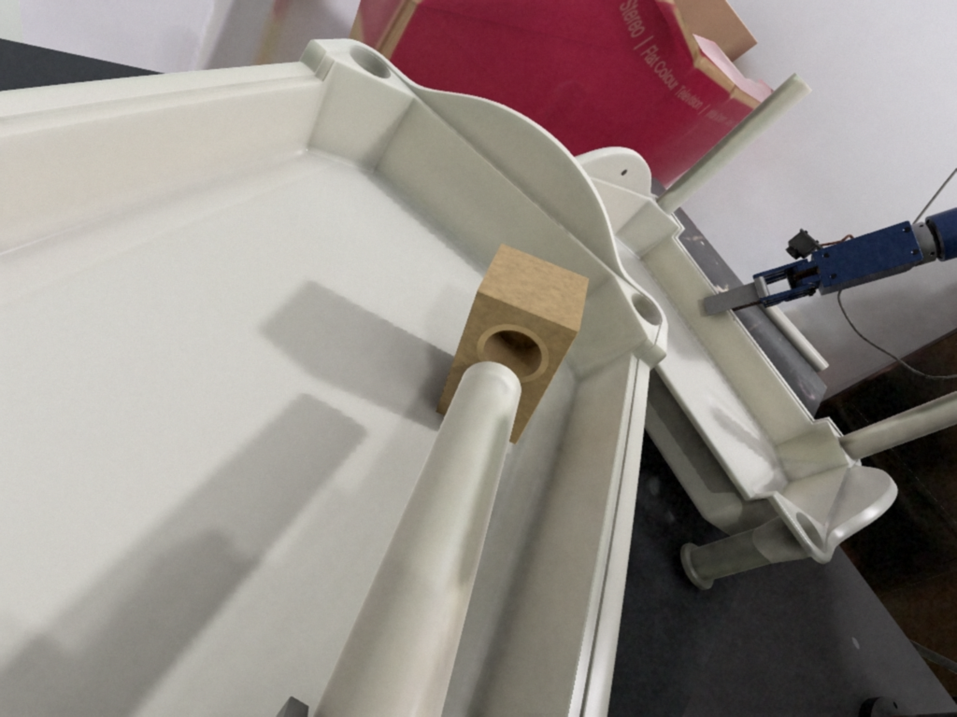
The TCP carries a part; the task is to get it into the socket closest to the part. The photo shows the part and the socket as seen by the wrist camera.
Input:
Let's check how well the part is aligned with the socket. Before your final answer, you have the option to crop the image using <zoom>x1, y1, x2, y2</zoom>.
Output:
<zoom>290, 260, 680, 650</zoom>
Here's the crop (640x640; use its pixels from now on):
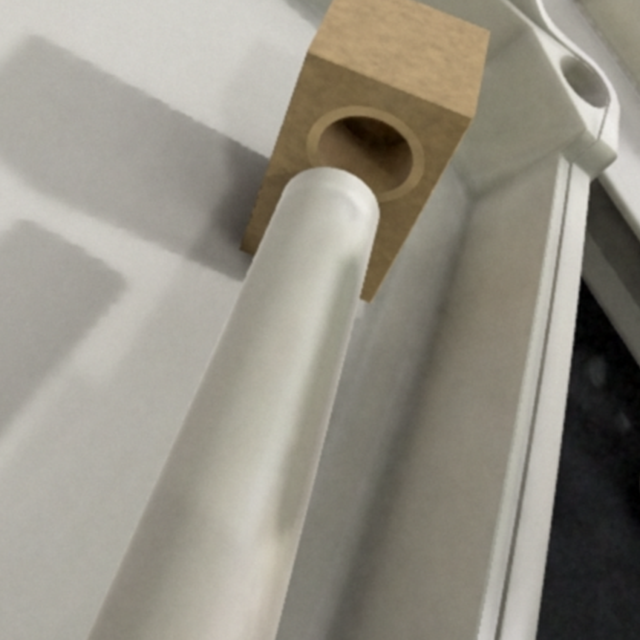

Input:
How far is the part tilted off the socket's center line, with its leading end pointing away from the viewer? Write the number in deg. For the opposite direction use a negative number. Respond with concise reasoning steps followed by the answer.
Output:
If it were straight, the part would be seen about 44° from end-on
It's seen about 36° from end-on
Its tail end leans 44 - 36 = 8° toward the viewer, so its leading end points away from the viewer
So: 8

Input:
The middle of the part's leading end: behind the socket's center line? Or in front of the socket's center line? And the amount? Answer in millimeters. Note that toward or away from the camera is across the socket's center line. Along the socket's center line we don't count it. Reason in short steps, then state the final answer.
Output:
Leading end at [330, 208], socket at [364, 156]
Gap along the axis ≈ 18.9 mm
Pushed straight in, it lands at [345, 165]
Its miss has a component of 14.8 px away from the viewer
Scale that way ≈ 2.72 px/mm
Offset = 14.8 / 2.72 = 5.4 mm
So: 5.4 mm behind

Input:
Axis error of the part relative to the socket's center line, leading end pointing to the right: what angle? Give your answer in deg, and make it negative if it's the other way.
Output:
-1

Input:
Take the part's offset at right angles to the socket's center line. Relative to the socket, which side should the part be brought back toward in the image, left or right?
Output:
Right
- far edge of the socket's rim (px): [352, 190]
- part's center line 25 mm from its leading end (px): [309, 267]
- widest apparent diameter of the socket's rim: 98 px
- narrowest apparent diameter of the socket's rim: 75 px
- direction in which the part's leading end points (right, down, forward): [0.21, -0.51, 0.83]
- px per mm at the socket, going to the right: 3.6
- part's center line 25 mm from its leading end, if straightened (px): [305, 276]
